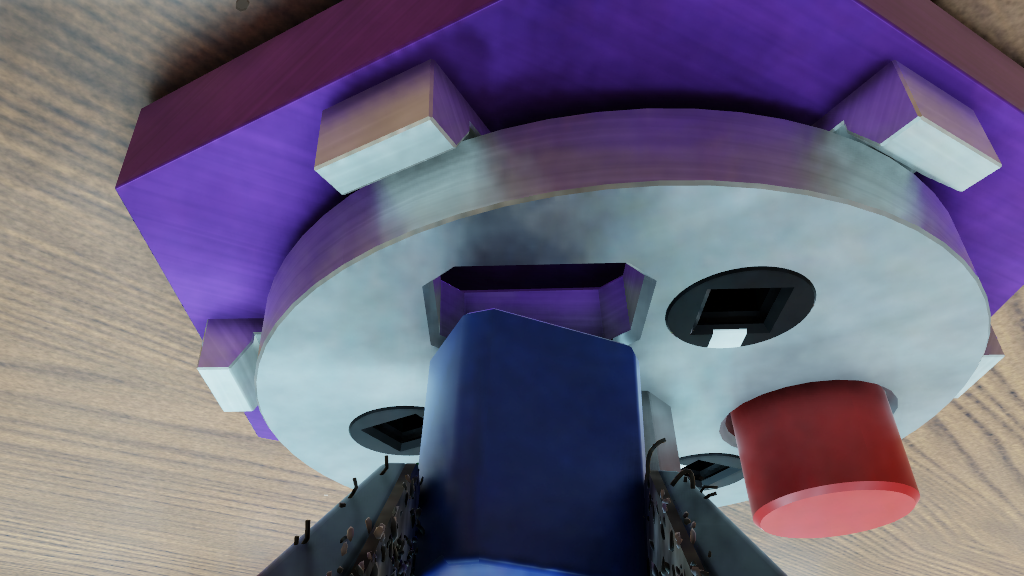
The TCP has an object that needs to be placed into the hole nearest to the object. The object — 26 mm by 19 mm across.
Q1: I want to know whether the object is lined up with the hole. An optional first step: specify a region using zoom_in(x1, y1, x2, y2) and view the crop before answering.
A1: zoom_in(330, 126, 780, 576)
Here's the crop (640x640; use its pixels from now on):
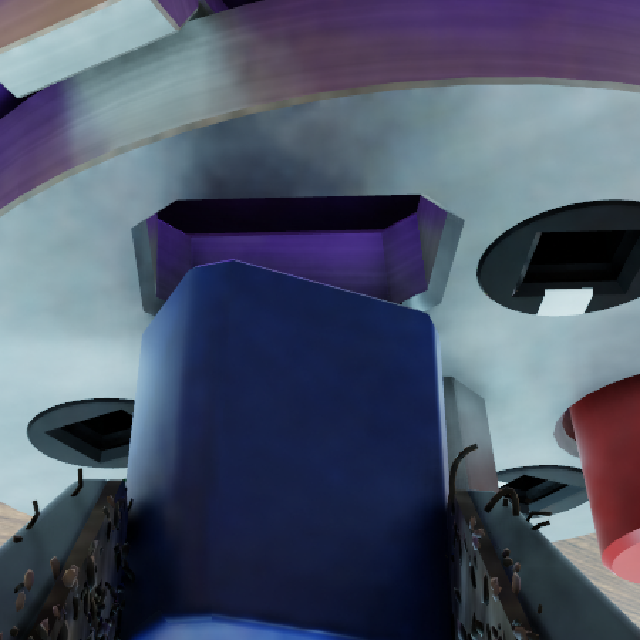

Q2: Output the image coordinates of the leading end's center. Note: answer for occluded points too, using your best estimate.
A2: x=289, y=326

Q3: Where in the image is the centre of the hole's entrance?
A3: x=295, y=268

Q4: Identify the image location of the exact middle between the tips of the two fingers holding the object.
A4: x=286, y=542

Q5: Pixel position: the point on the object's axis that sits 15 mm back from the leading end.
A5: x=286, y=470

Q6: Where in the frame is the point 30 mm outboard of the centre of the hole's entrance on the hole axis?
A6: x=316, y=587

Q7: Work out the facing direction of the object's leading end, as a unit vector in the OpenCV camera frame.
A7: [0.04, -0.82, 0.58]

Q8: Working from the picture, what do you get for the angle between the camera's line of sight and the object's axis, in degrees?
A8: 60

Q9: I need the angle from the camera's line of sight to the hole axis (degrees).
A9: 58

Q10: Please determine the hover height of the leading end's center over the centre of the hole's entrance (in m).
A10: 0.0025

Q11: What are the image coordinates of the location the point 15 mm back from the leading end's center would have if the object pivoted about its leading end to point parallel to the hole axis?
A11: x=298, y=471

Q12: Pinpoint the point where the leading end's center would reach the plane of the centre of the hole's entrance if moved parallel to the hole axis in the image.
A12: x=288, y=304

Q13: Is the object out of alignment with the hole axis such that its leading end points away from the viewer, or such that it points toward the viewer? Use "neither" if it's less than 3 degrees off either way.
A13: neither

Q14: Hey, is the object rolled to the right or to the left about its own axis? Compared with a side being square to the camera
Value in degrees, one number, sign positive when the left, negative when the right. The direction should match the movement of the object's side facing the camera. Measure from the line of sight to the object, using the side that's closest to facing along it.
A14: -24

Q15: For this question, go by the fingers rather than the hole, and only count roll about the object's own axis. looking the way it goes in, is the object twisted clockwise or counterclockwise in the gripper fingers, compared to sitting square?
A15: clockwise

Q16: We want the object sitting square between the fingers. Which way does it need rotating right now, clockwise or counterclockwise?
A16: It needs rotating counterclockwise, by 24°.

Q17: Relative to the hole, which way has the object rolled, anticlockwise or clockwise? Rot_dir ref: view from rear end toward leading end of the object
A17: clockwise

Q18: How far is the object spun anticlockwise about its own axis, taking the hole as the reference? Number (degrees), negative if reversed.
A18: -23

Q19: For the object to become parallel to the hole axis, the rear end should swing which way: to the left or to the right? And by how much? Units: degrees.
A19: 4 degrees right

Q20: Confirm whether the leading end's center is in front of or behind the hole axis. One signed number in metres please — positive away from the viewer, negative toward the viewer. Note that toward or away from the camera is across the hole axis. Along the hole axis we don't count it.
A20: 0.0066

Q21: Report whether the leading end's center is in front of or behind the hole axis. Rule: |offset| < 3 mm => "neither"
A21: behind
